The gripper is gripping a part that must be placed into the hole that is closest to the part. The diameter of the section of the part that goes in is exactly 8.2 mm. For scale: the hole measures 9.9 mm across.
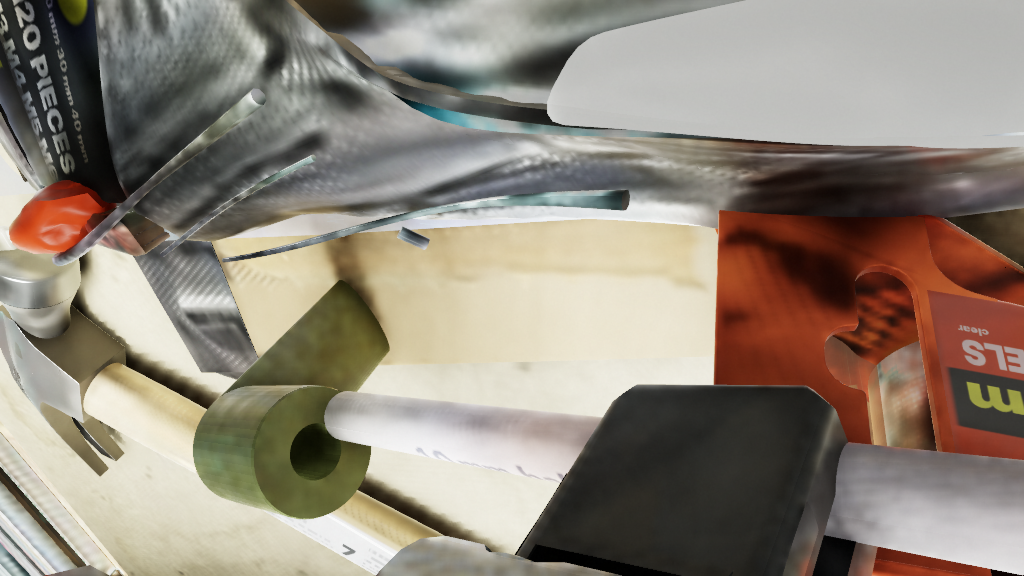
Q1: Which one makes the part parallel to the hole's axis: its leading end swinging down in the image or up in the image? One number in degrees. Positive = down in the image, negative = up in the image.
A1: 3

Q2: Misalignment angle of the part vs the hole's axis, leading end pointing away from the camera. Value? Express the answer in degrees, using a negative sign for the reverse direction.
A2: -1
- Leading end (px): (344, 415)
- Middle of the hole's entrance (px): (316, 451)
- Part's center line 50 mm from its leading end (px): (567, 448)
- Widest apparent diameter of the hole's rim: 59 px
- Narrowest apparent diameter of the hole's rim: 50 px
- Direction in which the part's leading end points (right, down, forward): [-0.70, 0.05, 0.71]
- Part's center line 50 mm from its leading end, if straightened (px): (565, 427)
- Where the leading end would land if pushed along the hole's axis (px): (321, 414)
